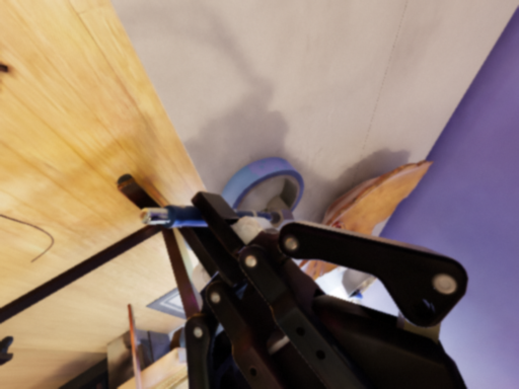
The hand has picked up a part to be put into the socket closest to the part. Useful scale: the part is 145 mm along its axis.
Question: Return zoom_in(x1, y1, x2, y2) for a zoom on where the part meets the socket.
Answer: zoom_in(220, 170, 330, 280)
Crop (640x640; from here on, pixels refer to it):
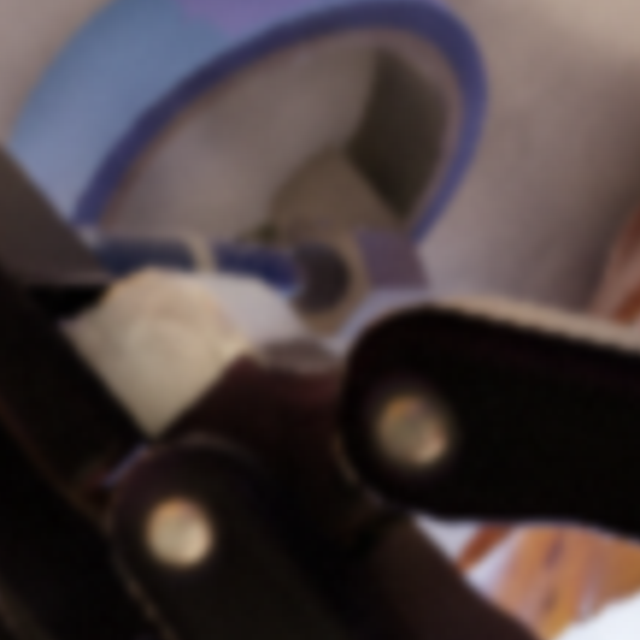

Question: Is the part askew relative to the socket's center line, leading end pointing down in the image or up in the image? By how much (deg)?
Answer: 0°

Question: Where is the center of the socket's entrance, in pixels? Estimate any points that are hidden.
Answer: [313, 277]

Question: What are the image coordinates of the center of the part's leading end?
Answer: [300, 276]

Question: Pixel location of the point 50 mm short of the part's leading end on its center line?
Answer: [178, 275]

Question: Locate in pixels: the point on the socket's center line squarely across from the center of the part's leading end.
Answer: [310, 277]

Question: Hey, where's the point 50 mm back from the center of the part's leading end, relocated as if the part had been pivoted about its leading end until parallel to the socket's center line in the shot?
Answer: [178, 274]

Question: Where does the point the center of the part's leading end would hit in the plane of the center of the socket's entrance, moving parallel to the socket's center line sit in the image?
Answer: [303, 276]
